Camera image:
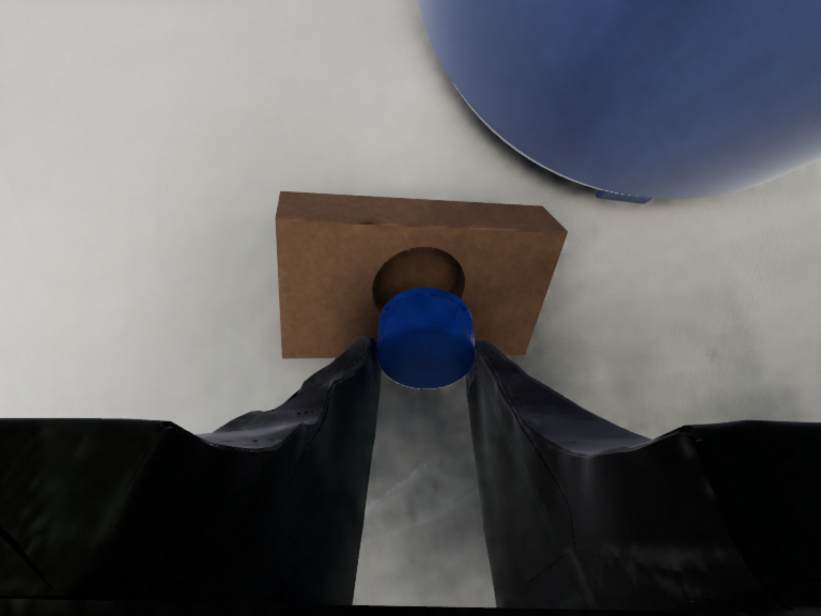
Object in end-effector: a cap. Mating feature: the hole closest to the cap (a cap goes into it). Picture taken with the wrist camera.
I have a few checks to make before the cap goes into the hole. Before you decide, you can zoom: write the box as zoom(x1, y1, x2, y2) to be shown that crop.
zoom(280, 210, 500, 430)
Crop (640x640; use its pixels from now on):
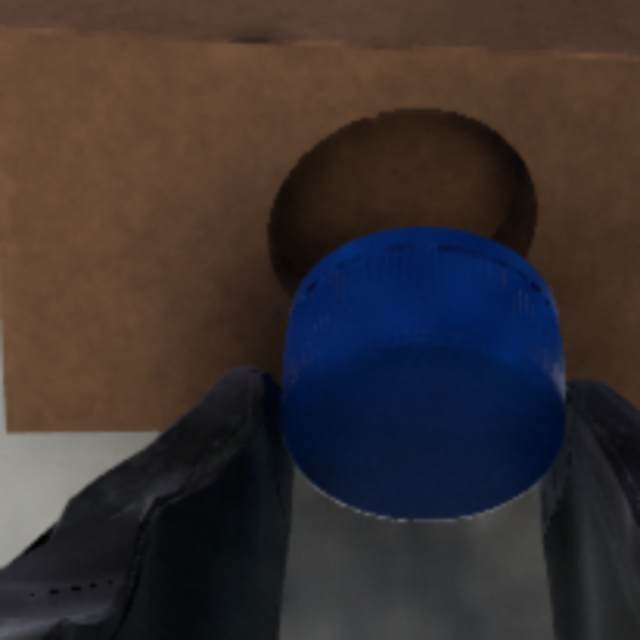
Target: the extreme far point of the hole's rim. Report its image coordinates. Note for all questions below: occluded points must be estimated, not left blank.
[436, 331]
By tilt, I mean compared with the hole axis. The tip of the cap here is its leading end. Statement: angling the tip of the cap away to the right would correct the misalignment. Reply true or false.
false
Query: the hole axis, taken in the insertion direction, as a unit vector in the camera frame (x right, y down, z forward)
[-0.16, -0.58, 0.80]
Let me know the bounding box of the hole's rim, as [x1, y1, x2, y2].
[268, 108, 537, 339]
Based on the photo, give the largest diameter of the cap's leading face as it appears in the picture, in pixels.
269 px
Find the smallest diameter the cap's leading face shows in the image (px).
191 px
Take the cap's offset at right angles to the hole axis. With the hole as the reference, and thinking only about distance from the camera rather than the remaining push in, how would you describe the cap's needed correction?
Closer to the camera
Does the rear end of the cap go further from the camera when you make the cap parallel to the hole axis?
No
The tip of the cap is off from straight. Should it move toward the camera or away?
away
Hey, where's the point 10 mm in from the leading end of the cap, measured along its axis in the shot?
[423, 398]
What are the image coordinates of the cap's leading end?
[423, 329]
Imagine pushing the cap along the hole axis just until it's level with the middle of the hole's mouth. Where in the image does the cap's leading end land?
[408, 282]
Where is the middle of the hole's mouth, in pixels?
[404, 230]
